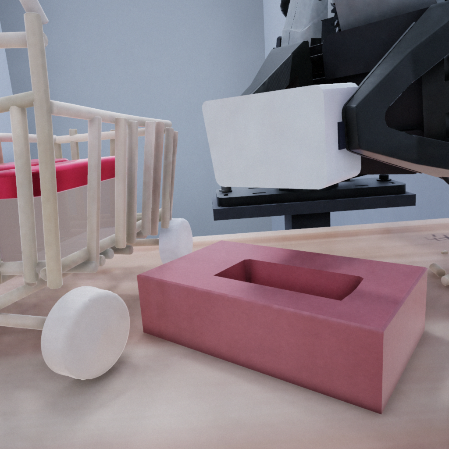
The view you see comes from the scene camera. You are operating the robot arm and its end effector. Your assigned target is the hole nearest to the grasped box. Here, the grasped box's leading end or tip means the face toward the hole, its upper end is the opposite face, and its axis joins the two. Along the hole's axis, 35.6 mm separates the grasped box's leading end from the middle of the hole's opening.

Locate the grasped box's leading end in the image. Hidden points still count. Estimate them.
[283, 183]

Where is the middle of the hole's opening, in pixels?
[287, 276]

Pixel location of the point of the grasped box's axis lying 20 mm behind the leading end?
[279, 126]

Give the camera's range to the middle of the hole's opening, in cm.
15.9 cm

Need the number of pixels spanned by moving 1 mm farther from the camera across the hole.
0.9

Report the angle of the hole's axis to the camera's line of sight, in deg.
70

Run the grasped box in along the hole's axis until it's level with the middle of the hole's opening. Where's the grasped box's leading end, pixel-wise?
[286, 276]

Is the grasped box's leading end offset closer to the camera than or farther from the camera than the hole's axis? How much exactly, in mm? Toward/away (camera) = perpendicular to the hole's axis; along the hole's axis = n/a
0 mm

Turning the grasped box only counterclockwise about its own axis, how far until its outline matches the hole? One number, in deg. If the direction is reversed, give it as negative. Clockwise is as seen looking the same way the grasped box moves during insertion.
9

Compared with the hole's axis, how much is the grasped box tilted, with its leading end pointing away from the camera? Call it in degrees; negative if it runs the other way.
3

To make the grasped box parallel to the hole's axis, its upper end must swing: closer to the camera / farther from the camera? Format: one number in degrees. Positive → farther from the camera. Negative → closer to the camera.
3

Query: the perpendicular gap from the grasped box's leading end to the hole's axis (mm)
0
